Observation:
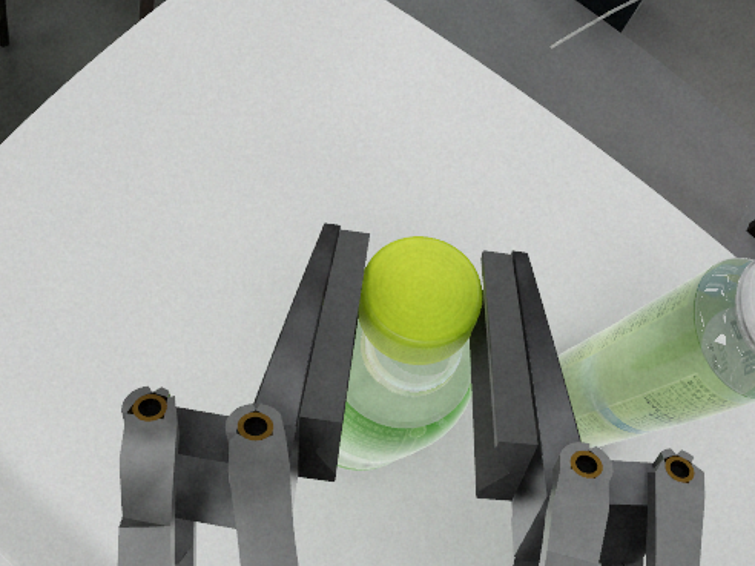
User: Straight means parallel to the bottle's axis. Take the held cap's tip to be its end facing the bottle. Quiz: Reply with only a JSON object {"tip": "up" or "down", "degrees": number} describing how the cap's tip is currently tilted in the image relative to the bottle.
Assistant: {"tip": "down", "degrees": 5.9}
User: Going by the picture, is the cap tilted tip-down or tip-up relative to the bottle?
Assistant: tip-down
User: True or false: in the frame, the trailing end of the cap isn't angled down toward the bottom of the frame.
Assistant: True
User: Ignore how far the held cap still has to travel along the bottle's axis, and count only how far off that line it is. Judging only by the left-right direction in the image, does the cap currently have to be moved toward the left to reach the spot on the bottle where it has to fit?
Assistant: No
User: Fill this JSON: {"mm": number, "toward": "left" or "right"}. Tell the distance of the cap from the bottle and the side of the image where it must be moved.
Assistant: {"mm": 6, "toward": "right"}
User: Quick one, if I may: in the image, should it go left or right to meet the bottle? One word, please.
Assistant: right
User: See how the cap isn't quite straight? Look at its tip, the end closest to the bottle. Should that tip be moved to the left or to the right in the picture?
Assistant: Left
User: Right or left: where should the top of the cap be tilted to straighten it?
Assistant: right
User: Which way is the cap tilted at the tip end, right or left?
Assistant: Right
